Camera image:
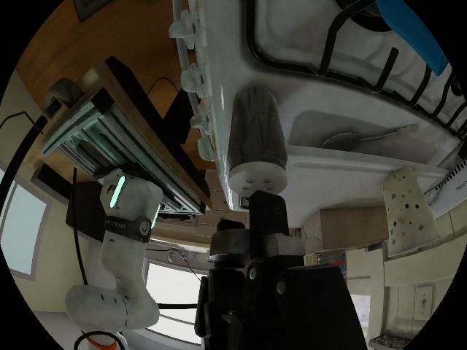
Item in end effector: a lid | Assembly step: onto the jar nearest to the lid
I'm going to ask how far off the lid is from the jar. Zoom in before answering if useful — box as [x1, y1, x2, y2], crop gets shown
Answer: [180, 140, 340, 300]
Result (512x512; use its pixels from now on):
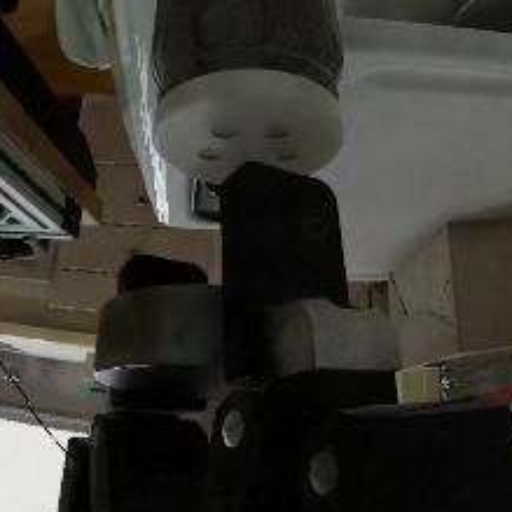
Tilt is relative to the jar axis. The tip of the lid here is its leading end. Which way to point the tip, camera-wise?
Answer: Toward the camera.
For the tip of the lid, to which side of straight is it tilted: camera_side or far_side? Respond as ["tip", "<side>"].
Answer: ["tip", "far_side"]
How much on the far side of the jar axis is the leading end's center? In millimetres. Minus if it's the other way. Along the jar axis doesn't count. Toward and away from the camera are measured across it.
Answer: 12.5
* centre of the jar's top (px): (248, 149)
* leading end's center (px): (209, 319)
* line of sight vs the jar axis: 62 deg
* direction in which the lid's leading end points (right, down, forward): [0.06, -0.78, 0.62]
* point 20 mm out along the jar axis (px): (248, 244)
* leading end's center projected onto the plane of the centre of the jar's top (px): (215, 175)
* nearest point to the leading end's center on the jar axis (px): (247, 308)
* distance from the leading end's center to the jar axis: 14.4 mm
